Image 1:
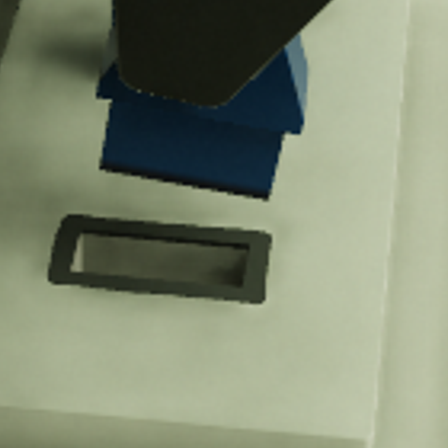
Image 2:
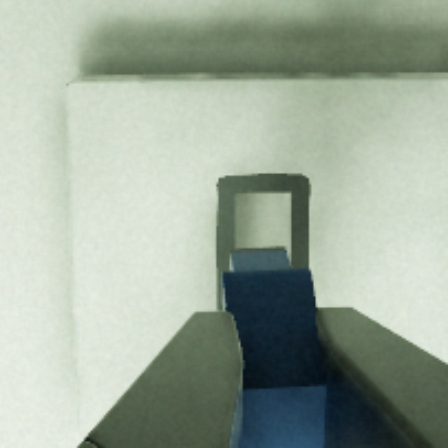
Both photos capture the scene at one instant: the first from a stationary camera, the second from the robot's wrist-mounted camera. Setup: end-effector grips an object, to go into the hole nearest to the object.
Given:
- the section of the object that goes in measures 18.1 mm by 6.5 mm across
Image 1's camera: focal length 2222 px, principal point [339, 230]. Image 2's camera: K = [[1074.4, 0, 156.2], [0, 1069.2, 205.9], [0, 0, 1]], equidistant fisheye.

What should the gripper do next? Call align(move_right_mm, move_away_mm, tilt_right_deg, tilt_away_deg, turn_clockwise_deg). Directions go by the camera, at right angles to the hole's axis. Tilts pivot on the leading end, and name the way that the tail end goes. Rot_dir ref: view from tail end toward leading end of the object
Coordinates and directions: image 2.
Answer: align(2.4, -2.3, 1, -8, 2)
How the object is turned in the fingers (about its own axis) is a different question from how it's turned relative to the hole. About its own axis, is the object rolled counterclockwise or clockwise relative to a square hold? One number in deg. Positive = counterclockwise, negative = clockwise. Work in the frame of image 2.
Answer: +1.1
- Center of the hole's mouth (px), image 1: [160, 257]
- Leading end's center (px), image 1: [187, 166]
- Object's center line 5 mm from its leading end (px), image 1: [194, 130]
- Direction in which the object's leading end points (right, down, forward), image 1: [-0.20, 0.75, 0.63]
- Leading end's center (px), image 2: [258, 318]
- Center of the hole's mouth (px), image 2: [263, 264]
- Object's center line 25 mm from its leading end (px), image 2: [280, 427]
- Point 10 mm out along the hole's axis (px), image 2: [269, 284]
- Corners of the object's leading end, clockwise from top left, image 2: [229, 248], [285, 246], [285, 384], [232, 387]
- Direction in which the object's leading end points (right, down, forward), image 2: [0.00, -0.33, 0.95]
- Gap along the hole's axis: 15 mm
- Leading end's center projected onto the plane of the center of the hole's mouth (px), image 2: [250, 286]
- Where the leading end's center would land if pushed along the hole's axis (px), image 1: [184, 270]
